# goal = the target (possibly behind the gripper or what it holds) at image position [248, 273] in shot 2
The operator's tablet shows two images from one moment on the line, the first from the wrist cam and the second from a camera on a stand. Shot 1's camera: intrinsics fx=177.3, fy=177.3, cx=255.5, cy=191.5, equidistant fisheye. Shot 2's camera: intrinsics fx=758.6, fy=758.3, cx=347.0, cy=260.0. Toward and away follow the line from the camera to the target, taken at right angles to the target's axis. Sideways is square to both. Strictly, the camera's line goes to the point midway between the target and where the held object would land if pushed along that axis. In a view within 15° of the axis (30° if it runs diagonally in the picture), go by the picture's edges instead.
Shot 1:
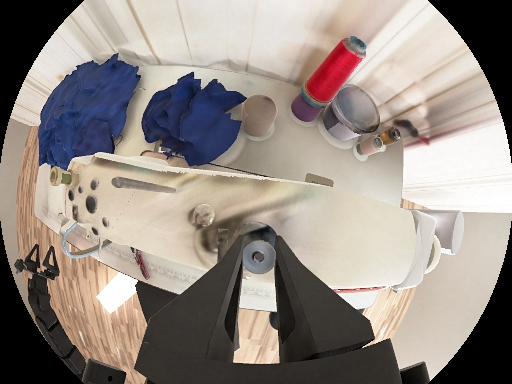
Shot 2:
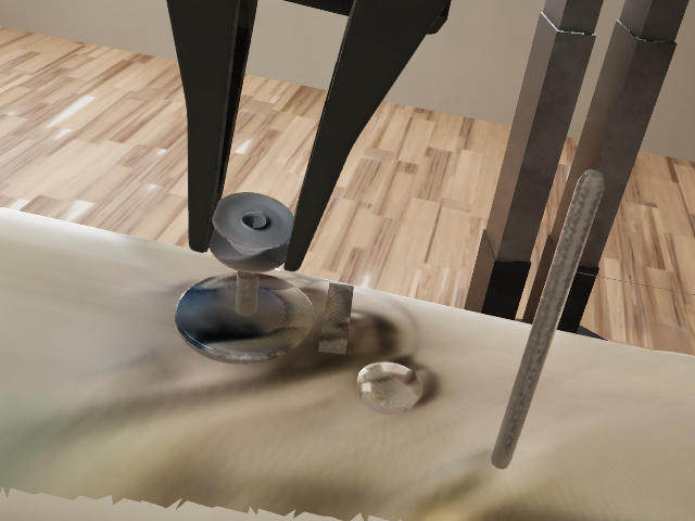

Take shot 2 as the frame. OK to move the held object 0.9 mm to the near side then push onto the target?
Not yet. Tilt the held object's tail end 6 deg left and 10 deg to the far side, pivoting on its leading end. Then make that move, and push it straight on.
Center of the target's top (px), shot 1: (257, 250)
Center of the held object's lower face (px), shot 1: (259, 255)
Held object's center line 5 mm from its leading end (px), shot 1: (259, 256)
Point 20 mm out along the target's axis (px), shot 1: (261, 260)
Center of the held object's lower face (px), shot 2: (249, 244)
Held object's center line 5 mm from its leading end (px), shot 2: (252, 229)
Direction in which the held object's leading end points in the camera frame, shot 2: [-0.22, 0.71, 0.66]
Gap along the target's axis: 8.6 mm
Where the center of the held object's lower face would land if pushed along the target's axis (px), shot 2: (248, 271)
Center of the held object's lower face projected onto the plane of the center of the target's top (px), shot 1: (257, 251)
